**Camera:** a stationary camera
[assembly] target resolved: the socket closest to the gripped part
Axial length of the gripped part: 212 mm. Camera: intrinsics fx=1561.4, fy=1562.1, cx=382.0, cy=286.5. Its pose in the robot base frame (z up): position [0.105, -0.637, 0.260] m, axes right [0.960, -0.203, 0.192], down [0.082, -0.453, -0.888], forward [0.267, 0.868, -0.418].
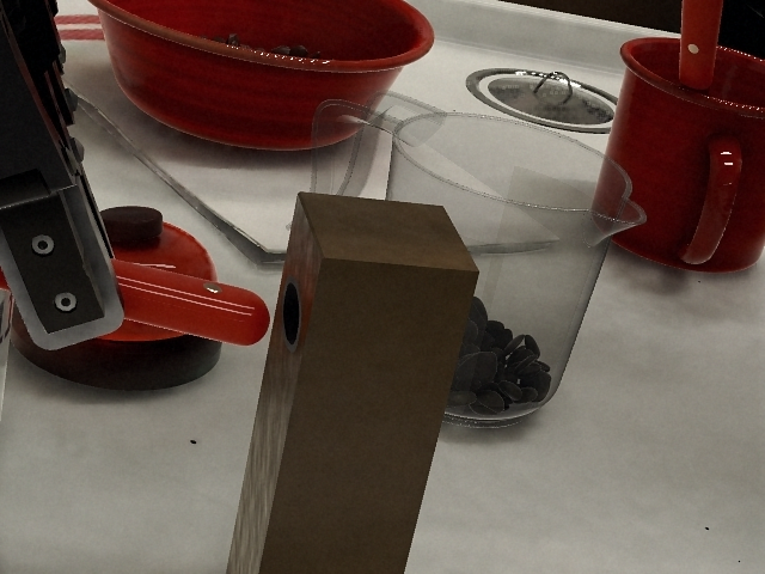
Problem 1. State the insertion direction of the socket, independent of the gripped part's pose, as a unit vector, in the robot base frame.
[1.00, 0.00, 0.00]
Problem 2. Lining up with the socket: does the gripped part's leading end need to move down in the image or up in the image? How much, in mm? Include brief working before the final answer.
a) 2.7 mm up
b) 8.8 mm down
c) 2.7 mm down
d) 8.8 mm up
Leading end at (268, 323), socket at (291, 313)
Gap along the axis ≈ 4.6 mm
Pushed straight in, it lands at (287, 324)
Its miss has a component of 11.5 px down in the image
Scale that way ≈ 4.23 px/mm
Offset = 11.5 / 4.23 = 2.7 mm
Answer: a
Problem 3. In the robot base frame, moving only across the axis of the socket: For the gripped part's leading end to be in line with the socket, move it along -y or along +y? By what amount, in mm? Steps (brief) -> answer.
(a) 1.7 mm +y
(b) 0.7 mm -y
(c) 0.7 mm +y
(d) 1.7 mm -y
Move down in the image ≈ -2.7 mm, along [0.00, -0.46, -0.89]
Move farther from the camera ≈ -3.3 mm, along [0.00, 0.89, -0.46]
y: -2.7 × -0.46 + -3.3 × 0.89 = -1.7 mm
Answer: d
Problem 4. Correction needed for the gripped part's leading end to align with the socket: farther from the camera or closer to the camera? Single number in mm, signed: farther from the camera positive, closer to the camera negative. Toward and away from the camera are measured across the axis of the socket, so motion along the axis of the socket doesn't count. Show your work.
Leading end at (268, 323), socket at (291, 313)
Gap along the axis ≈ 4.6 mm
Pushed straight in, it lands at (287, 324)
Its miss has a component of 3.0 px farther from the camera
Scale that way ≈ 0.9 px/mm
Offset = 3.0 / 0.9 = 3.3 mm
Answer: -3.3
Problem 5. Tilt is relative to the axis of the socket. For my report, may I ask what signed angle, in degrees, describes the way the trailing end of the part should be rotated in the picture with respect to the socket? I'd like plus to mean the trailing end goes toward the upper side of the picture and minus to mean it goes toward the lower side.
-8°
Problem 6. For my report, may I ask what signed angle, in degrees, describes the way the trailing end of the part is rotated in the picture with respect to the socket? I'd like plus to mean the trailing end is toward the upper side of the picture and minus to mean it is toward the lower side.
+8°
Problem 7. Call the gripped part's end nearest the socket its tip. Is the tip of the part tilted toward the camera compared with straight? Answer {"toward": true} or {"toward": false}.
{"toward": false}
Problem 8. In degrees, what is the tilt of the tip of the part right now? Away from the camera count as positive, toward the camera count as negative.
+5°
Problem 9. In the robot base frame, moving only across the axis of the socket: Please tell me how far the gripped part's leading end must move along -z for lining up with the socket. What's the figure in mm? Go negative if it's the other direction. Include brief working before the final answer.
Move down in the image ≈ -2.7 mm, along [0.00, -0.46, -0.89]
Move farther from the camera ≈ -3.3 mm, along [0.00, 0.89, -0.46]
z: -2.7 × -0.89 + -3.3 × -0.46 = 3.9 mm
Answer: -3.9
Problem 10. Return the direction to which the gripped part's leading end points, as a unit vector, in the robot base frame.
[0.99, 0.01, -0.17]
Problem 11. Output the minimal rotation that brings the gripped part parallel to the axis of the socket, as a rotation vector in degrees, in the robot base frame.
[0, -10, -1]
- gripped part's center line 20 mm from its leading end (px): (187, 304)
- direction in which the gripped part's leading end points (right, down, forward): [0.91, 0.22, 0.34]
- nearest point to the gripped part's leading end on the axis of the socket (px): (271, 311)
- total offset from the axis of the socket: 4.3 mm
